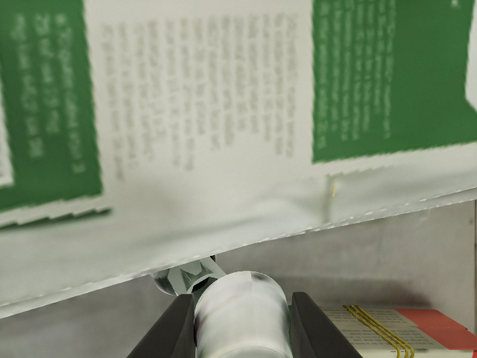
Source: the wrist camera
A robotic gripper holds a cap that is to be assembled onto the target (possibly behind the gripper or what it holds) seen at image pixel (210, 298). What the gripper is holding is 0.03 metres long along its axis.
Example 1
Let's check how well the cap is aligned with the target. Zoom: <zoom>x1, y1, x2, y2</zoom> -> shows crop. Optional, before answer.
<zoom>110, 98, 370, 358</zoom>
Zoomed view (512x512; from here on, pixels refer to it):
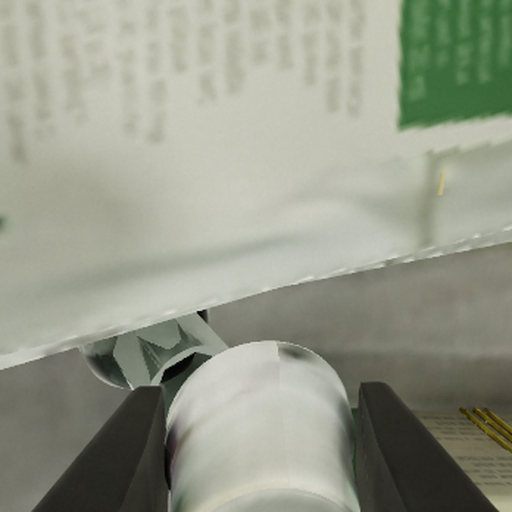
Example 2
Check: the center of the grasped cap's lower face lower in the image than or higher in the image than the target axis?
Higher
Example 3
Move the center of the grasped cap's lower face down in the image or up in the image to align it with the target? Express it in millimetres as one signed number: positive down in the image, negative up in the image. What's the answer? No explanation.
14
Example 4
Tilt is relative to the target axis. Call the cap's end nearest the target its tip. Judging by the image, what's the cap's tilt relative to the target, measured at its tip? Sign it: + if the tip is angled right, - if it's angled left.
17°
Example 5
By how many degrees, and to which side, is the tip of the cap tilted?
17° to the right
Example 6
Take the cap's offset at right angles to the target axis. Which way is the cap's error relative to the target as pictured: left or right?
Left
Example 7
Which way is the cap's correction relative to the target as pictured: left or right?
Right
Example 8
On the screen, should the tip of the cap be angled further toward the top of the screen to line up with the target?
No
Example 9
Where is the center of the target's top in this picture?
(197, 395)
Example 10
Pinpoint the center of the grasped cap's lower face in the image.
(256, 420)
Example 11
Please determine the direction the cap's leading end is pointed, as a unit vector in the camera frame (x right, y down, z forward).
[-0.03, -0.22, 0.97]
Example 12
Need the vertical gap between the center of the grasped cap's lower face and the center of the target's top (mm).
41
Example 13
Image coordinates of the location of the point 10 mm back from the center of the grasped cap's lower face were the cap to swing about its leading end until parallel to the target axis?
(287, 458)
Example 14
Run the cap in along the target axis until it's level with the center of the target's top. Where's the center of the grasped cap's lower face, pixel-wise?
(170, 313)
